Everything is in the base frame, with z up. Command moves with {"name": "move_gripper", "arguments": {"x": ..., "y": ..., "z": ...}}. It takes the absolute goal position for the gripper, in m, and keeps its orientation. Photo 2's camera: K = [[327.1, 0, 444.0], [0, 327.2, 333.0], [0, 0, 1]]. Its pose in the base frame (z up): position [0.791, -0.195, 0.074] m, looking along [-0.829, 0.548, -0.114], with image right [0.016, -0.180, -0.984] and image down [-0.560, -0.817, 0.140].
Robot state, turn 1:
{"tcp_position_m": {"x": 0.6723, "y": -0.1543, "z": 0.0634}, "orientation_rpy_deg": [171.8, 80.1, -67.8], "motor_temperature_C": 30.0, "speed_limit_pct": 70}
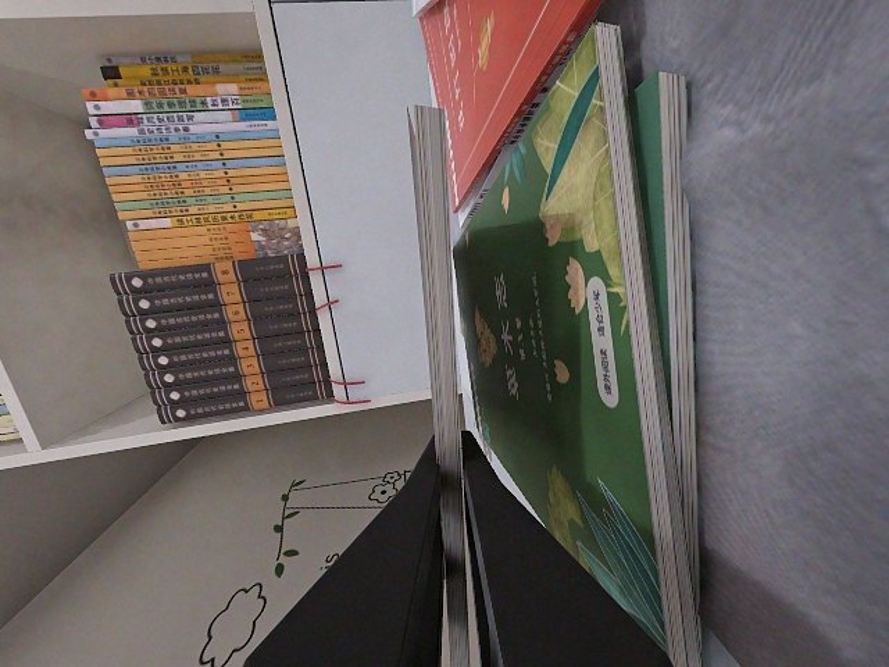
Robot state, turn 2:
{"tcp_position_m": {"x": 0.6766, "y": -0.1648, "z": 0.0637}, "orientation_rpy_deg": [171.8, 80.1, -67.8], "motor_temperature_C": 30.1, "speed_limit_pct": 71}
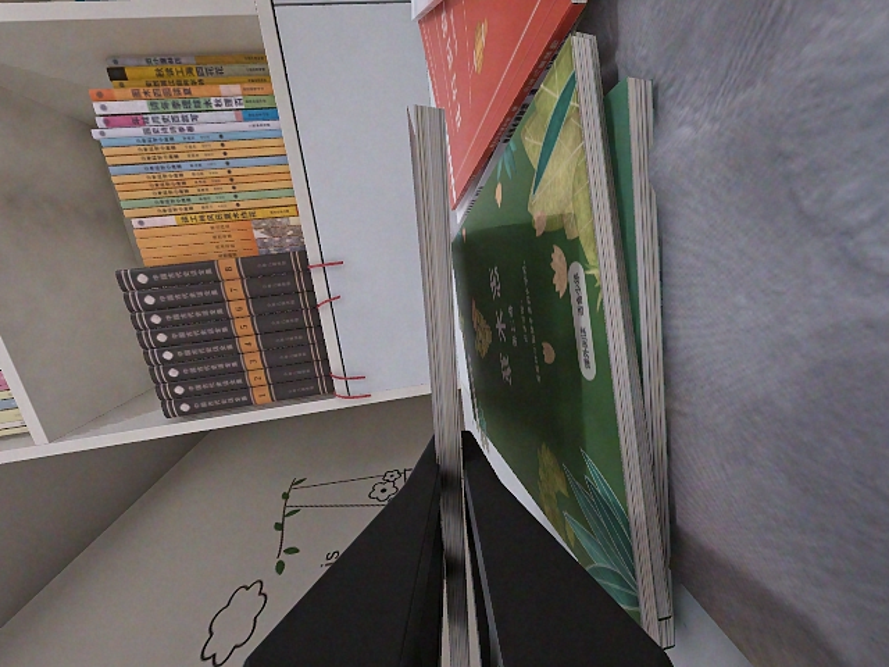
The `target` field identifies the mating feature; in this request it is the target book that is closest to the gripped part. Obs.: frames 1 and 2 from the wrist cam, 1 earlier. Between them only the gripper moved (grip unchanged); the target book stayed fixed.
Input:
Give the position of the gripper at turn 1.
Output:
{"x": 0.6723, "y": -0.1543, "z": 0.0634}
